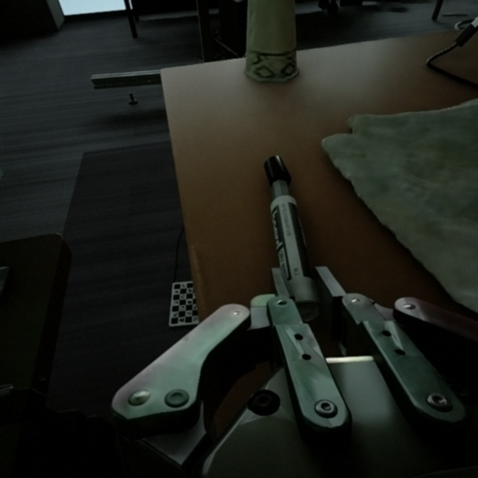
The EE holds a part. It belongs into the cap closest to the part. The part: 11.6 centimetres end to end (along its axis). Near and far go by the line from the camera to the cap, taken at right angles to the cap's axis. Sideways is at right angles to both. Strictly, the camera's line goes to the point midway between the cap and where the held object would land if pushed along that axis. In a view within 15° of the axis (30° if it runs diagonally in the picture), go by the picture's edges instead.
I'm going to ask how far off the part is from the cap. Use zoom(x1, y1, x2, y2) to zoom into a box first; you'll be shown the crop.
zoom(230, 130, 330, 230)
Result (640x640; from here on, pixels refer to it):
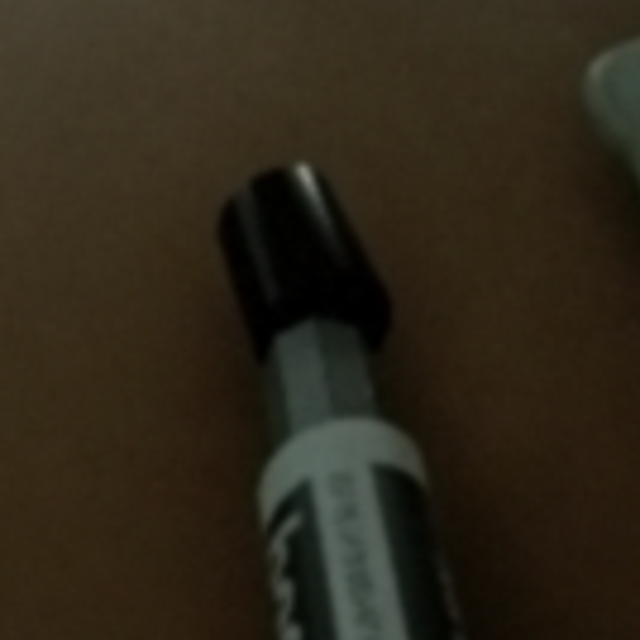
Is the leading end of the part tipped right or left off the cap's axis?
right
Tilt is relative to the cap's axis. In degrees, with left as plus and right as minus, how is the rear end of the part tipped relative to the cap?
+6°
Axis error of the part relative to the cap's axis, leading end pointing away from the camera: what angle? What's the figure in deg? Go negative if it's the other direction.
+9
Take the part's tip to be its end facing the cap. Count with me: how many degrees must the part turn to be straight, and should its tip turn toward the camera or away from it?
9 degrees, toward the camera.
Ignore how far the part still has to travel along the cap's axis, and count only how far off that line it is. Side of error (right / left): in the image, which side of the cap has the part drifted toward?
Left
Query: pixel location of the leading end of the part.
[317, 365]
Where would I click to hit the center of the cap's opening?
[324, 332]
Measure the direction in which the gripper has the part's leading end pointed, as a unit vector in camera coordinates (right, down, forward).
[-0.01, -0.66, 0.75]
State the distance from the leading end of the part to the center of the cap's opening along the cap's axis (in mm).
3.7
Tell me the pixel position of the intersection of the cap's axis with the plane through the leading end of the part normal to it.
[332, 350]
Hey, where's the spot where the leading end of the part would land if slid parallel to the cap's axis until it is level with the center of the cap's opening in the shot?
[310, 346]
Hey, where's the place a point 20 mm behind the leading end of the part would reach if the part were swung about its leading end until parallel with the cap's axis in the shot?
[361, 471]
